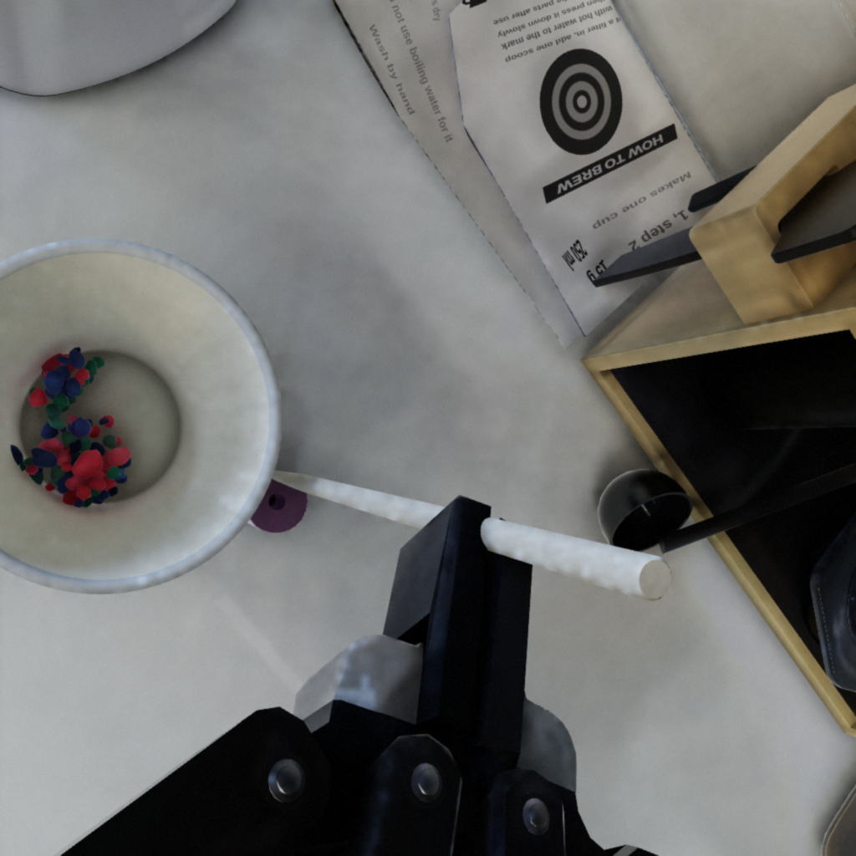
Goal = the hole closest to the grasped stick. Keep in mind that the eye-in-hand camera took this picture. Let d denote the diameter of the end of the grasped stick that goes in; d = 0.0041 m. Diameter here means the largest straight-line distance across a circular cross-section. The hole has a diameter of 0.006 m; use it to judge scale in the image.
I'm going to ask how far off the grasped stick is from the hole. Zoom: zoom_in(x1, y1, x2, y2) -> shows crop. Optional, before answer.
zoom_in(210, 390, 340, 520)
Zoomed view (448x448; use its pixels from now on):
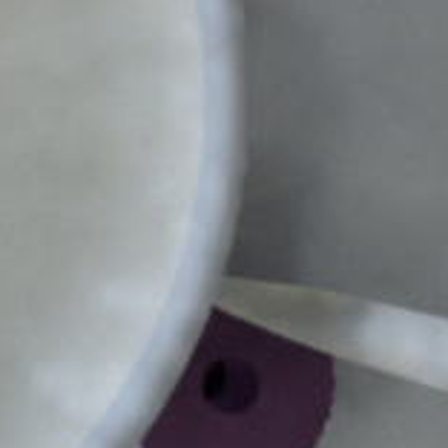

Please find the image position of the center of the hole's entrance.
(231, 385)

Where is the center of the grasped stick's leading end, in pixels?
(223, 293)

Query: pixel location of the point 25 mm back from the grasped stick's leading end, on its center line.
(276, 307)

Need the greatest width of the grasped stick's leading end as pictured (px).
33

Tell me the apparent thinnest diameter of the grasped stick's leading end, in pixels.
32

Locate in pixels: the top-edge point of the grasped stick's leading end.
(224, 276)

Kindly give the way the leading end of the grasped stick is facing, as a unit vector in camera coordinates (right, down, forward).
[-0.37, 0.00, 0.93]

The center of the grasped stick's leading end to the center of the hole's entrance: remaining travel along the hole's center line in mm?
Can't tell exactly when looking along the axis: roughly 0 to 22 mm. A look from the side would help.

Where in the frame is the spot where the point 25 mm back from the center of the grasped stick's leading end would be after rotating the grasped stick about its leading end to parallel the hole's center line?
(277, 301)

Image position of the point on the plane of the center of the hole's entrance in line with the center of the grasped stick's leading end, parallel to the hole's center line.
(211, 291)

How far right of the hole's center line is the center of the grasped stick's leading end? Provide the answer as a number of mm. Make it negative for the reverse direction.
-2.1

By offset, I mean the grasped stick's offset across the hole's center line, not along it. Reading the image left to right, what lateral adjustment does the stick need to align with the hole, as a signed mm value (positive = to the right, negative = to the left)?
+2.1 mm

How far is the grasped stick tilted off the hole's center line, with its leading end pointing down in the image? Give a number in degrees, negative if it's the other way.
-1.3

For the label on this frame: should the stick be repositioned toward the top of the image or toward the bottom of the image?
Bottom

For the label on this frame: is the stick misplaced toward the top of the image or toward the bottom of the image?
Top

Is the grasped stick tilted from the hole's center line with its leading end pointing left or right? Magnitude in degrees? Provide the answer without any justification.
0.4° right
